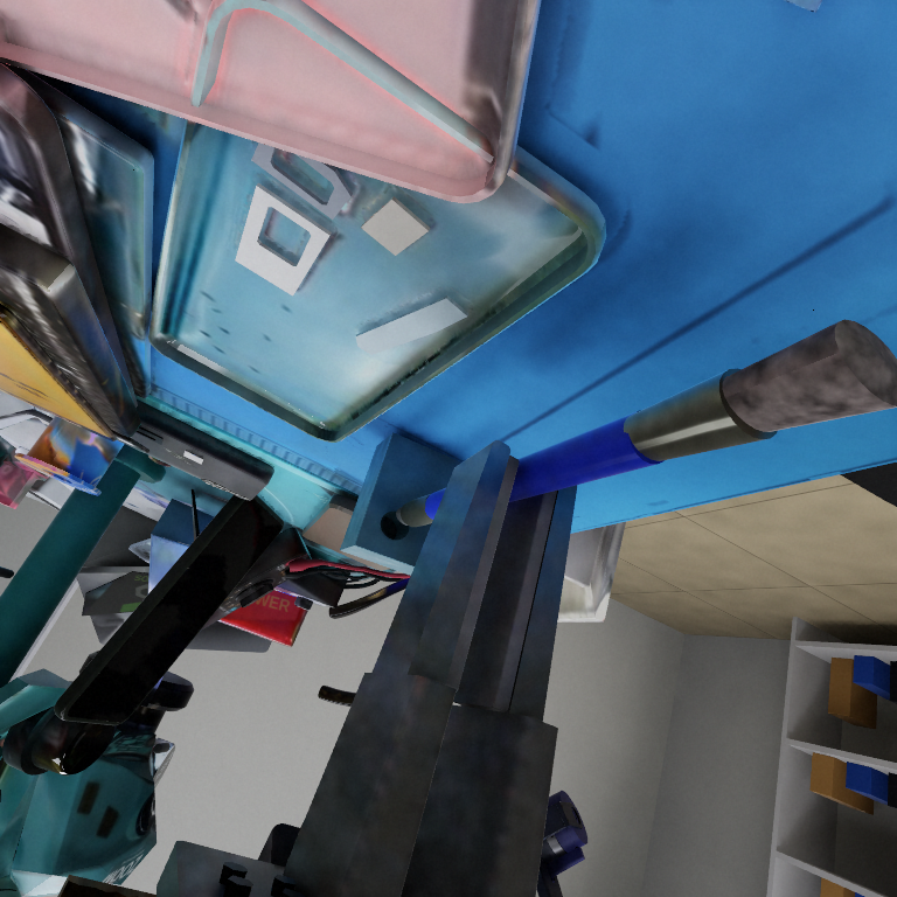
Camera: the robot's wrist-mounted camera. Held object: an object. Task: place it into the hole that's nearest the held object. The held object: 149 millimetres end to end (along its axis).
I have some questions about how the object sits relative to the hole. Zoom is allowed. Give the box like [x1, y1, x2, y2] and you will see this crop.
[360, 470, 480, 590]
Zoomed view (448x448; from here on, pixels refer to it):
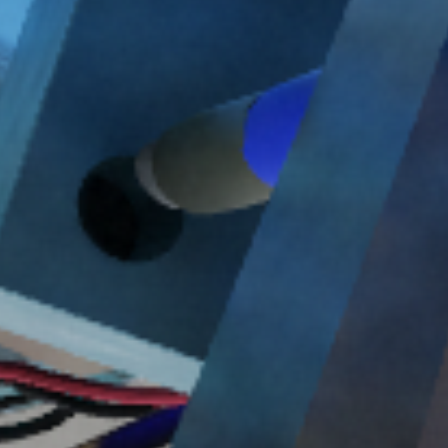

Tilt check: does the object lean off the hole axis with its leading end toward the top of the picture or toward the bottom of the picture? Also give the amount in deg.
Up, 0.9°

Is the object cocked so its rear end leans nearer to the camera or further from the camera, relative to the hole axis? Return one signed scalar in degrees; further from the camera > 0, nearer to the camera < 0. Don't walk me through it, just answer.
-0.7

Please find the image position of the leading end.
(175, 175)

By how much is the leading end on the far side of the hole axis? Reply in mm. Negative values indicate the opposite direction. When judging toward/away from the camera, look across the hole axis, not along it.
4.0

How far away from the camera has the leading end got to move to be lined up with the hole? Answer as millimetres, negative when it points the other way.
-4.0

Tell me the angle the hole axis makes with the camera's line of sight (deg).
20.3°

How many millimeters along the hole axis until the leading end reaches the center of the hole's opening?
3.2 mm

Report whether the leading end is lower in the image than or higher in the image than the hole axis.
Higher

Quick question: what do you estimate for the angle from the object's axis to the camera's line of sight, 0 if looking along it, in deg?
21.0°

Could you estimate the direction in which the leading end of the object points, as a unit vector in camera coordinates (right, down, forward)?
[-0.41, 0.22, 0.88]

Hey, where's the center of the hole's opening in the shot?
(131, 208)

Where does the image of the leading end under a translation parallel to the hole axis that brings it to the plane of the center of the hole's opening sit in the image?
(163, 179)

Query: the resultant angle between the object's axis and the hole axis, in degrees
1.2°
